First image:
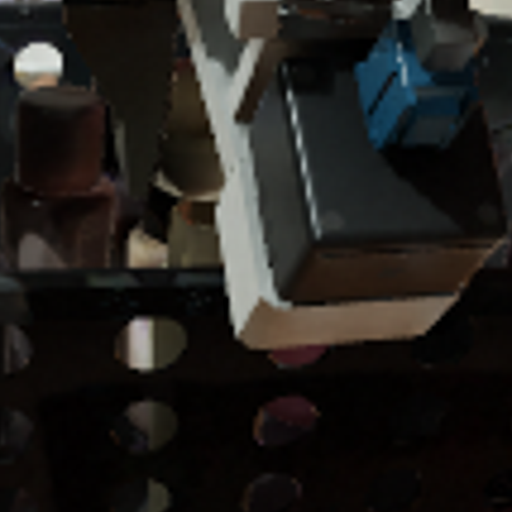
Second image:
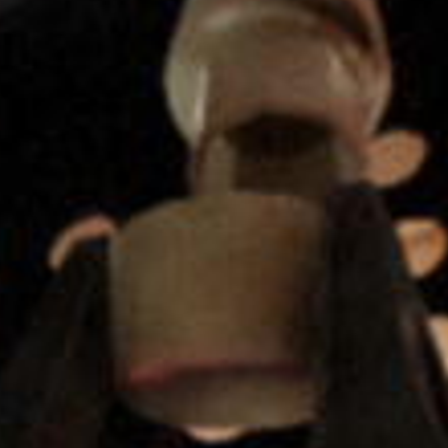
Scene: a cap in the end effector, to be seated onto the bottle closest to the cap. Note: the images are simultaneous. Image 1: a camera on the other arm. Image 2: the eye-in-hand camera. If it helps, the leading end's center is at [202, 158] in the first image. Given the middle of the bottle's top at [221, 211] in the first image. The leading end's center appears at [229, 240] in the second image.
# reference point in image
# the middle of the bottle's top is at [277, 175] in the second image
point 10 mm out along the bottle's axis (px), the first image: [225, 172]
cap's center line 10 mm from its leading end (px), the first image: [206, 127]
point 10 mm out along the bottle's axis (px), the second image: [277, 226]
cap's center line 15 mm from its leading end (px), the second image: [235, 361]
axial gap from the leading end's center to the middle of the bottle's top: 13 mm
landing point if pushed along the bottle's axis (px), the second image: [232, 175]
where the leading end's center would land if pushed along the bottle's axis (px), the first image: [197, 208]
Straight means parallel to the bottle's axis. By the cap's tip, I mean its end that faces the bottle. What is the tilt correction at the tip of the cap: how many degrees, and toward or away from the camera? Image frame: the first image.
25° toward the camera
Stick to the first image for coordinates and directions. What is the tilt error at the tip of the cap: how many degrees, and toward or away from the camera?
25° away from the camera
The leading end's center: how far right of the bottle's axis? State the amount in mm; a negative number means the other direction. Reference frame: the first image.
-6
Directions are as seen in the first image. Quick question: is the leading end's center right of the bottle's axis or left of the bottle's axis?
left
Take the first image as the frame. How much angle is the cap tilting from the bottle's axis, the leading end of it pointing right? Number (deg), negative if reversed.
-2
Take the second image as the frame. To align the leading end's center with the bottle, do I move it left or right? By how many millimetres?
6 mm right
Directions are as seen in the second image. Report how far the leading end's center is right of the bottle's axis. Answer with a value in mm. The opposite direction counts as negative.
-6
